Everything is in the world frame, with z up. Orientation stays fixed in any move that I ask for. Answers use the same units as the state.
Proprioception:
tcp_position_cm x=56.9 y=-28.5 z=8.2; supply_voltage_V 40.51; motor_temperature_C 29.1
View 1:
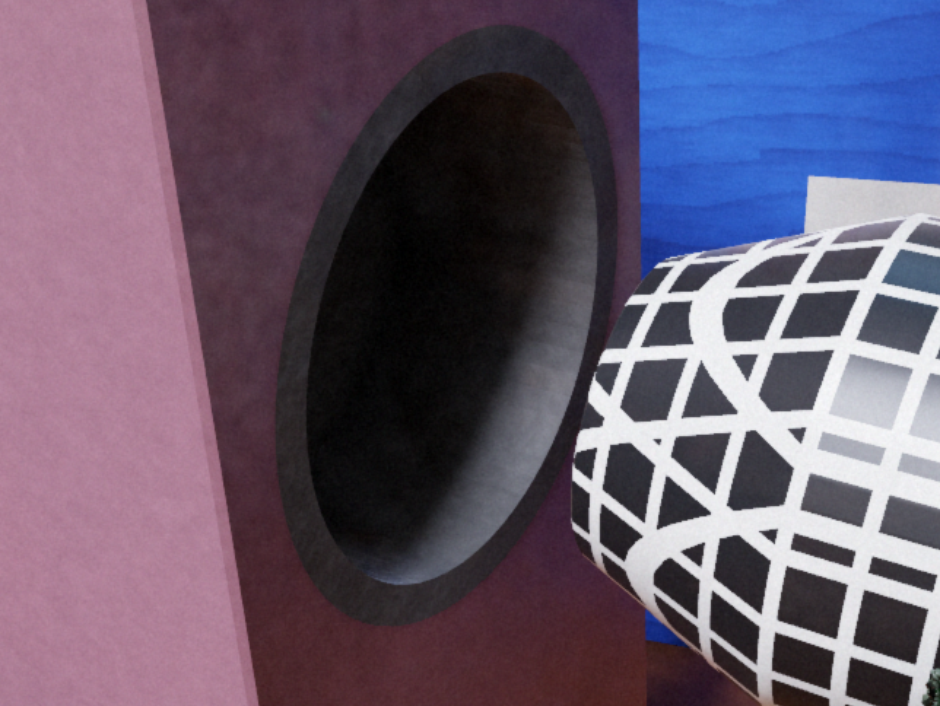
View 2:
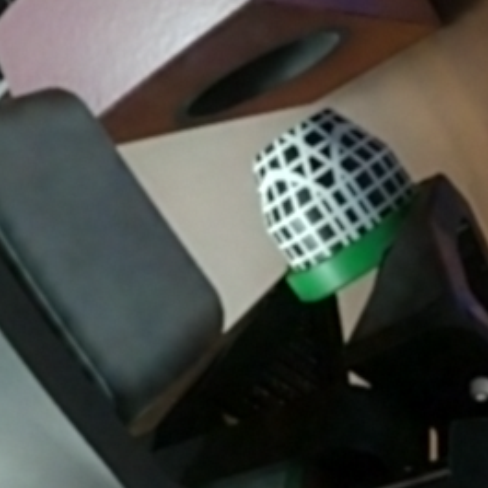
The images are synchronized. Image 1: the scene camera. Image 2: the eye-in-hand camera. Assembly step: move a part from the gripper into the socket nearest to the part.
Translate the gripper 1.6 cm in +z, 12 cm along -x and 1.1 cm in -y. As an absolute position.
x=44.9 y=-29.6 z=9.8
